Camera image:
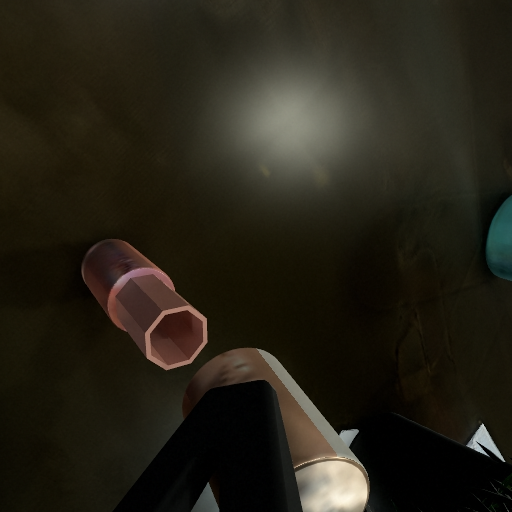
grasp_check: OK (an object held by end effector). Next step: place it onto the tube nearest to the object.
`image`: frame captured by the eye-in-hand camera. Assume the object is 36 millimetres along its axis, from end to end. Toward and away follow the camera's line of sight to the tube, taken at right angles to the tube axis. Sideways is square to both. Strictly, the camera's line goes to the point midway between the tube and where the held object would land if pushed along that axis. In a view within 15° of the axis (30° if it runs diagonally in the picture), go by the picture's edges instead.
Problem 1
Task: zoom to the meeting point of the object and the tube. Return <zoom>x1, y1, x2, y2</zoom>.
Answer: <zoom>90, 260, 320, 490</zoom>
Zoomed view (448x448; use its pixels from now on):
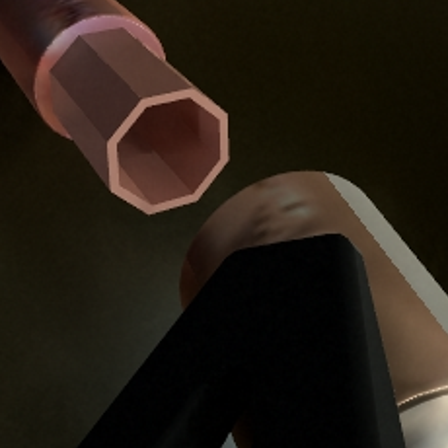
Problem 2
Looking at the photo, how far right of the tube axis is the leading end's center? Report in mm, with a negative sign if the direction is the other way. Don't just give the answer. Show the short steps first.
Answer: Leading end at (282,262), tube at (171,151)
Gap along the axis ≈ 34.4 mm
Pushed straight on, it lands at (174,148)
Its miss has a component of 4.6 px right
Scale that way ≈ 6.72 px/mm
Offset = 4.6 / 6.72 = 0.7 mm
Answer: +0.7
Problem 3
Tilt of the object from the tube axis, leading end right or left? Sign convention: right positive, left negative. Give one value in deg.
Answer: +9
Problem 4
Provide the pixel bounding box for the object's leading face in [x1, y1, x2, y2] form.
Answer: [177, 168, 377, 350]
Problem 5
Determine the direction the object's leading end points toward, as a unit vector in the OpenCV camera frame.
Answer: [-0.39, -0.34, 0.86]
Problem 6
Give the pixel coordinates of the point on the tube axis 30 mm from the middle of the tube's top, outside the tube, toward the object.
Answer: (261,248)
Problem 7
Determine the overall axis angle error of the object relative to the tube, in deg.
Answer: 9
